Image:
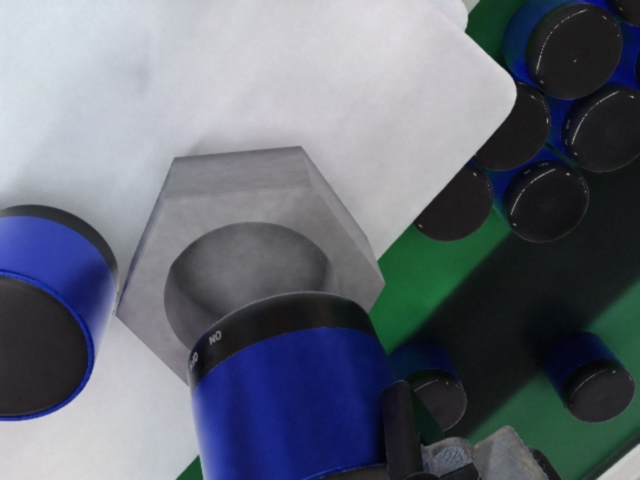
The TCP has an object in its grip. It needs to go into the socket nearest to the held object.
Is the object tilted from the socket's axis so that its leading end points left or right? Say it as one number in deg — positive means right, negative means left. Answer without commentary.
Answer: -10
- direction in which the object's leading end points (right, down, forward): [-0.28, -0.75, 0.60]

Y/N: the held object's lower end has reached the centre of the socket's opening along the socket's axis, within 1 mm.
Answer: no
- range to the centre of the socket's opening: 22.9 cm

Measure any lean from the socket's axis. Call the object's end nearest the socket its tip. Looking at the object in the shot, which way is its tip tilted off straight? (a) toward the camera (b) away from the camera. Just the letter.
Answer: a

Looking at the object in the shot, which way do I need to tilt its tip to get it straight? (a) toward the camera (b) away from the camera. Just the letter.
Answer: b

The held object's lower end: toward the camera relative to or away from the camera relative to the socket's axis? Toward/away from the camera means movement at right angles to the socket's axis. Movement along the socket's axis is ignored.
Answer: toward

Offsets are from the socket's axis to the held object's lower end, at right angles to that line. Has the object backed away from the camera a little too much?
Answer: No
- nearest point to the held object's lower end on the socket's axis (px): [253, 343]
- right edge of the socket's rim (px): [339, 294]
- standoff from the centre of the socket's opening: 25.5 mm
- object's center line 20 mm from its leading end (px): [294, 397]
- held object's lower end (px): [278, 340]
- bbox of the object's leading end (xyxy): [192, 287, 359, 385]
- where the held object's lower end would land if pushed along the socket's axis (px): [274, 297]
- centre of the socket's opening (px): [252, 300]
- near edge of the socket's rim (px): [246, 221]
